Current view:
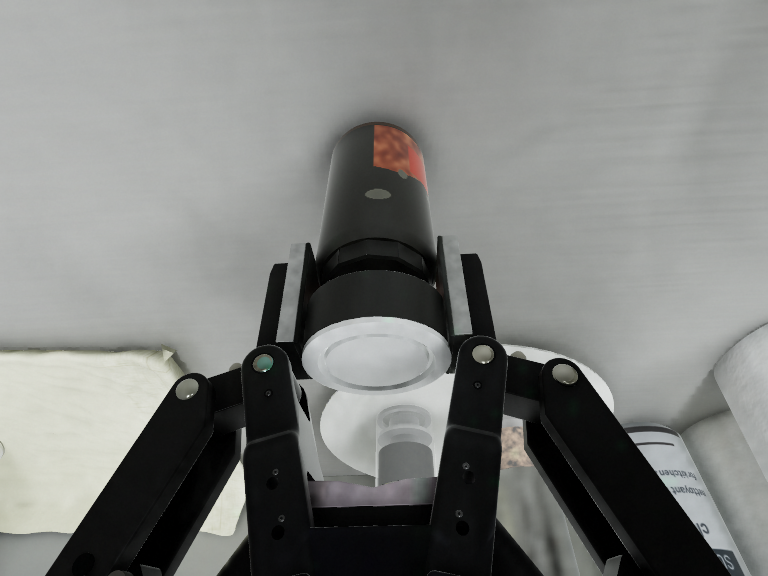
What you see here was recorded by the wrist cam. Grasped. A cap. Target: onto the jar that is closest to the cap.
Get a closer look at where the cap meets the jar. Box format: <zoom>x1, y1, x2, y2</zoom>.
<zoom>260, 180, 460, 380</zoom>
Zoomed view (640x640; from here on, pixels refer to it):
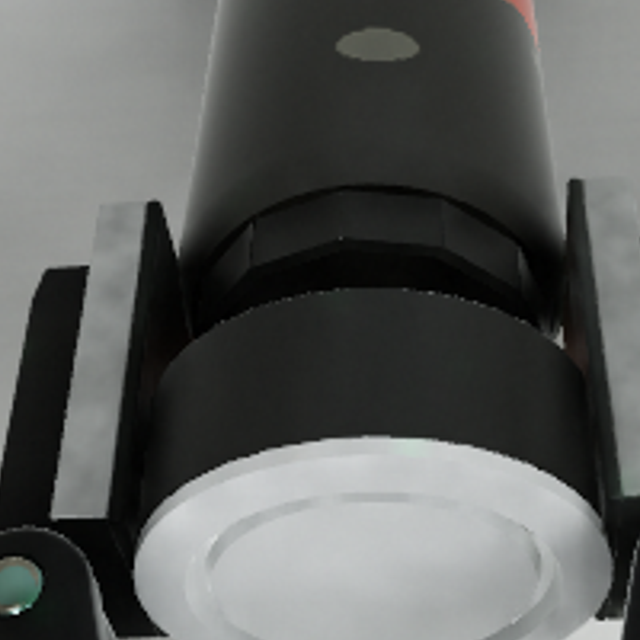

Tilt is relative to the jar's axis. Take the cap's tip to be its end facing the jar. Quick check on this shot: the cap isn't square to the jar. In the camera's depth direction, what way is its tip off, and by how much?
Toward the camera, 7°

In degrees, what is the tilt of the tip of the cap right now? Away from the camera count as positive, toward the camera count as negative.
-7°
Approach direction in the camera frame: [0.00, -0.71, 0.70]
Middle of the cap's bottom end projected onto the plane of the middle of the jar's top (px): [373, 361]

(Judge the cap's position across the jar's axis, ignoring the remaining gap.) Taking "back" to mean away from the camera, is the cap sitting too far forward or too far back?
too far forward

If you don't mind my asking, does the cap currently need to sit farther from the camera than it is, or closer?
farther
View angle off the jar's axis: 46 deg
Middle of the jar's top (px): [372, 374]
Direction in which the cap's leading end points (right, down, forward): [-0.02, -0.79, 0.62]

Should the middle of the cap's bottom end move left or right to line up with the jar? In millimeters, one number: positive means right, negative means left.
-0.1
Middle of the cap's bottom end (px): [372, 430]
